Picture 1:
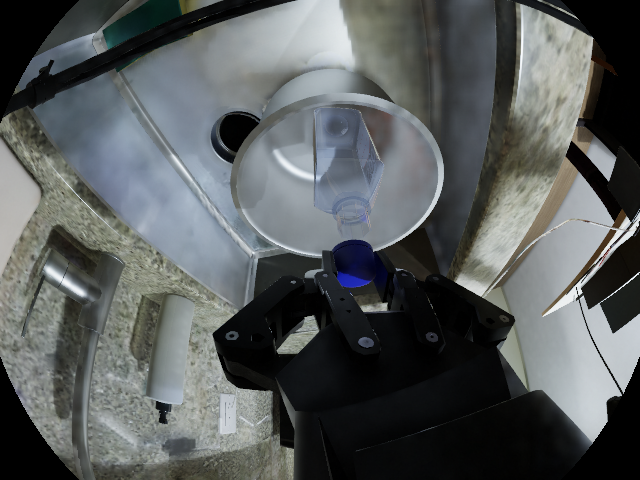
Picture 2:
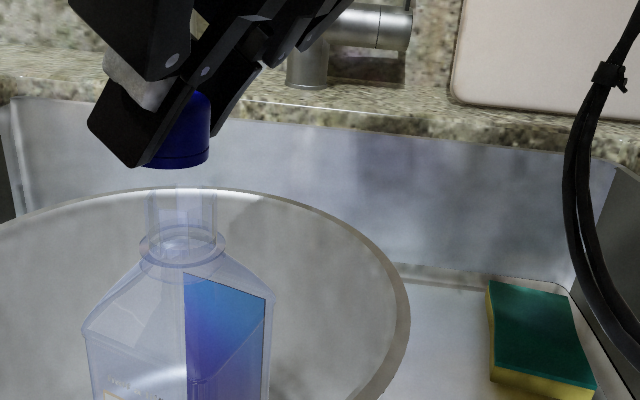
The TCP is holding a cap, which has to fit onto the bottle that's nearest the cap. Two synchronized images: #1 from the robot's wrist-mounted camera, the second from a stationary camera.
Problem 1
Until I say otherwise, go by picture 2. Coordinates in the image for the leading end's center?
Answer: (164, 152)
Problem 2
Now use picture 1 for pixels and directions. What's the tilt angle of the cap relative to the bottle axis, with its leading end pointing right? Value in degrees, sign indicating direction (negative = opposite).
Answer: 0.0
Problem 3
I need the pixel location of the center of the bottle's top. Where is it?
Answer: (355, 230)
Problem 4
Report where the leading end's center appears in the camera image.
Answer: (352, 253)
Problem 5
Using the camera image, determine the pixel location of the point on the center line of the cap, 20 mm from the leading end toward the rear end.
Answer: (354, 276)
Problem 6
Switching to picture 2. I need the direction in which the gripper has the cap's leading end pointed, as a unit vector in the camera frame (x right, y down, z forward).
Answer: [-0.15, 0.89, 0.42]
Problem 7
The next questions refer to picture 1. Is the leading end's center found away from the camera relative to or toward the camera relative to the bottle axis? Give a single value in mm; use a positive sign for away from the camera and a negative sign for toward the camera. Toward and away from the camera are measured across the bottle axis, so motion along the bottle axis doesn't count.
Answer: 7.9
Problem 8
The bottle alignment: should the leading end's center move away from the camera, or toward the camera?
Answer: toward
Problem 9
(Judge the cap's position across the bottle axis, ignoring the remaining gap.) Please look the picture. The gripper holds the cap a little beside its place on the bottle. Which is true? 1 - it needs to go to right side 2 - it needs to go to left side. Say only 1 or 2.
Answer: 1
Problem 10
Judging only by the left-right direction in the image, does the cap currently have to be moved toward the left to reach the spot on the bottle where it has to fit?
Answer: No
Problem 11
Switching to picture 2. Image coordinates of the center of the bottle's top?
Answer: (181, 196)
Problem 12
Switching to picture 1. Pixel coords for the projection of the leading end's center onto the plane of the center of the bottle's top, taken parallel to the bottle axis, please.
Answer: (349, 237)
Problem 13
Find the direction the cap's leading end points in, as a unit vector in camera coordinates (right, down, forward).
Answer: [-0.02, -0.76, 0.65]
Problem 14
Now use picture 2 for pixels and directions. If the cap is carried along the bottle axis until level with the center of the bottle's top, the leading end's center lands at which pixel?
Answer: (166, 188)
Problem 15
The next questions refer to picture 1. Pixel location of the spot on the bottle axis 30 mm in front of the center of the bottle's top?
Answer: (360, 265)
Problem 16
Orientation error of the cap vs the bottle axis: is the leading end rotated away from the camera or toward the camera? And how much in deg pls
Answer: away, 3.7°
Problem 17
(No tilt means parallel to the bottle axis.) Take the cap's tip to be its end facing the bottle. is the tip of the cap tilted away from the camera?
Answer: yes
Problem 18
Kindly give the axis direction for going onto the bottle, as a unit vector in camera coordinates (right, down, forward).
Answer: [-0.03, -0.80, 0.60]
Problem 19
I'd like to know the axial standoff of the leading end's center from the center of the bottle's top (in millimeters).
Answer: 14.4 mm
